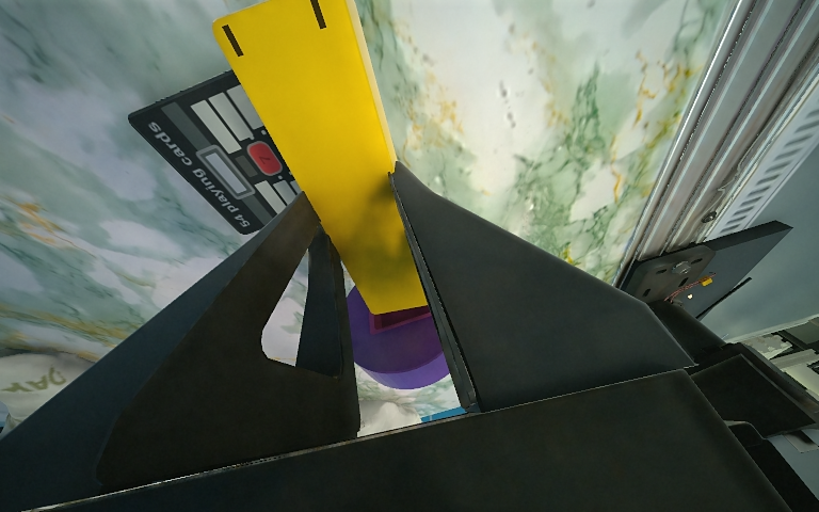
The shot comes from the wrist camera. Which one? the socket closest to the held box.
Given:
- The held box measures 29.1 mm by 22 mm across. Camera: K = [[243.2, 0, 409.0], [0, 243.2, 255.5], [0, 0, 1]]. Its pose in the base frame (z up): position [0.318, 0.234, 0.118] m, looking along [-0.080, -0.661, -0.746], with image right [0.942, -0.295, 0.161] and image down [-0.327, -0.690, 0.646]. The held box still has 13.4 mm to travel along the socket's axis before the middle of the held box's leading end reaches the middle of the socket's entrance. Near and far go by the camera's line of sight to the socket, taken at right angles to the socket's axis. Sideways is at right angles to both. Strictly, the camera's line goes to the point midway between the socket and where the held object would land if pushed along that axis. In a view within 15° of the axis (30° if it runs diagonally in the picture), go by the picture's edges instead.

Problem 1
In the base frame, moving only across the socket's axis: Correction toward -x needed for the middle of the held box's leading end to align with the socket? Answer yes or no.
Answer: Yes
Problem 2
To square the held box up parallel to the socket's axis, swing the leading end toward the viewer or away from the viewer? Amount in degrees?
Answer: 1 degree away
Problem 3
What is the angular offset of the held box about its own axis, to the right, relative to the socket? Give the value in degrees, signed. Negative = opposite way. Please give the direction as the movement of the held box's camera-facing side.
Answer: -7
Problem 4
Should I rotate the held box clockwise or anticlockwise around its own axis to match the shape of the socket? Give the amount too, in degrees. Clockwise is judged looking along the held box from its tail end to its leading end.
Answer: 7 degrees anticlockwise
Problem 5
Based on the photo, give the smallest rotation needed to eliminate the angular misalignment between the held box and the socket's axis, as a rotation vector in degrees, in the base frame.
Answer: [2, 0, 4]
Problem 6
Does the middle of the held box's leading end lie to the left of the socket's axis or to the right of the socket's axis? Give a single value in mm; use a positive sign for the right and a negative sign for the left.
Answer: 2.7
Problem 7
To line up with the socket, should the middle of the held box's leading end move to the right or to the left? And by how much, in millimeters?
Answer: 2.7 mm left
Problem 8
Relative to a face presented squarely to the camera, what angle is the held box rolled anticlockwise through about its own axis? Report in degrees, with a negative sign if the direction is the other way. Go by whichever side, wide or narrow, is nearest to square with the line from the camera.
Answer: -15
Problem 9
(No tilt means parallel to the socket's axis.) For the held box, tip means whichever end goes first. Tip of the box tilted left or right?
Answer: Left
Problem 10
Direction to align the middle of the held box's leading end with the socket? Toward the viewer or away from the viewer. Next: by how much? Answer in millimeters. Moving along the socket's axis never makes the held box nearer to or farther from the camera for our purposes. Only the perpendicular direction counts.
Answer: 6.4 mm away
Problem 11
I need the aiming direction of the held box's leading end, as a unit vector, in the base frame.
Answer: [-0.07, -1.00, 0.03]
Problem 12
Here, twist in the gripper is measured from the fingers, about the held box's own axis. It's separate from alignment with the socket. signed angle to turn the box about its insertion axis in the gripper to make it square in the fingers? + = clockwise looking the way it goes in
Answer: -5°
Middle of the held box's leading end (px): (401, 293)
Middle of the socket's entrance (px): (400, 302)
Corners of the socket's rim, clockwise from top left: (372, 294), (422, 277), (432, 311), (374, 330)
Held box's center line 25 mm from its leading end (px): (386, 257)
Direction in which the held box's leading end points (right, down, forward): [0.23, 0.73, 0.64]
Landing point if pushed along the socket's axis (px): (408, 307)
